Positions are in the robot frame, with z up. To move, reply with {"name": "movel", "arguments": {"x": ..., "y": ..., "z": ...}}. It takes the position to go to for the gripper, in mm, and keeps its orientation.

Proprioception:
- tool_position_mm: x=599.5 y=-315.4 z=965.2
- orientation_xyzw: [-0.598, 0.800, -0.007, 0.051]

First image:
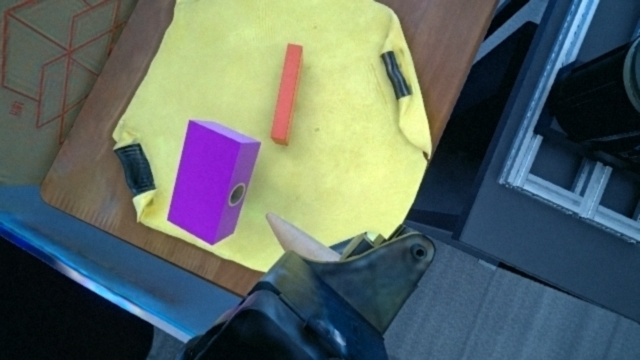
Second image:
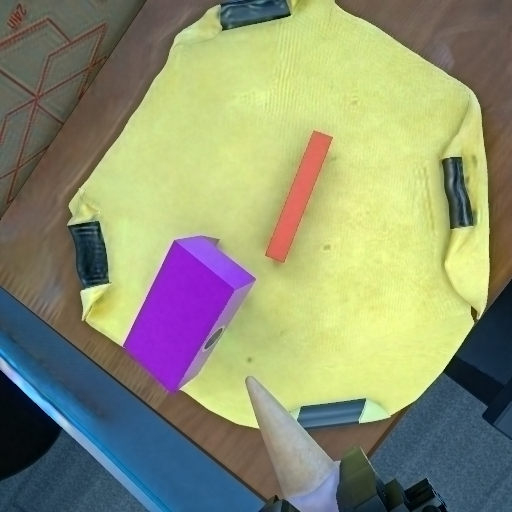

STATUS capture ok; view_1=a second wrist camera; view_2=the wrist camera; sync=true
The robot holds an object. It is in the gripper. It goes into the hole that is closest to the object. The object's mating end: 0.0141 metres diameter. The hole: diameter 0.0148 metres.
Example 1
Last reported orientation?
[-0.598, 0.800, -0.007, 0.051]
